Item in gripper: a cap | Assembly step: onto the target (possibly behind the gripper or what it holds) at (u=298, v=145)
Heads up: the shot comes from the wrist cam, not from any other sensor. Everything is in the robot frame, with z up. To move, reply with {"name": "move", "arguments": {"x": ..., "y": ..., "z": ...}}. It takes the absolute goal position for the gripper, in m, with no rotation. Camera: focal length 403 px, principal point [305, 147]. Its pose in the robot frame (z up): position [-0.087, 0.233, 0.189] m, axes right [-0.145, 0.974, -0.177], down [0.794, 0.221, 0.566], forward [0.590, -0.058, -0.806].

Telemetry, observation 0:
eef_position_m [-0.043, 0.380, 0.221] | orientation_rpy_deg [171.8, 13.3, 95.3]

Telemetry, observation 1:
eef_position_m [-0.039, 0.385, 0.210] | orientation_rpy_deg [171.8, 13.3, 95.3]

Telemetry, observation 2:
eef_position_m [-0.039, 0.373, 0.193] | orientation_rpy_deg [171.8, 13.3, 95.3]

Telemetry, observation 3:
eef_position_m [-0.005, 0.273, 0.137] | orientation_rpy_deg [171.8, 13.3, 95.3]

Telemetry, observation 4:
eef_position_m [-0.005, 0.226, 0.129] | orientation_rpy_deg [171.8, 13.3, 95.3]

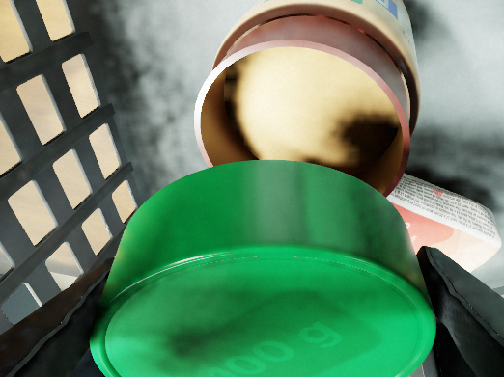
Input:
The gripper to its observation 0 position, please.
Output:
{"name": "move", "arguments": {"x": -0.043, "y": 0.380, "z": 0.221}}
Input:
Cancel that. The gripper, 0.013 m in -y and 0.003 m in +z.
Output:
{"name": "move", "arguments": {"x": -0.005, "y": 0.213, "z": 0.132}}
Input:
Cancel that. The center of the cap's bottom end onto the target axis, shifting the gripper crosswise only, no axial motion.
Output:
{"name": "move", "arguments": {"x": -0.021, "y": 0.225, "z": 0.129}}
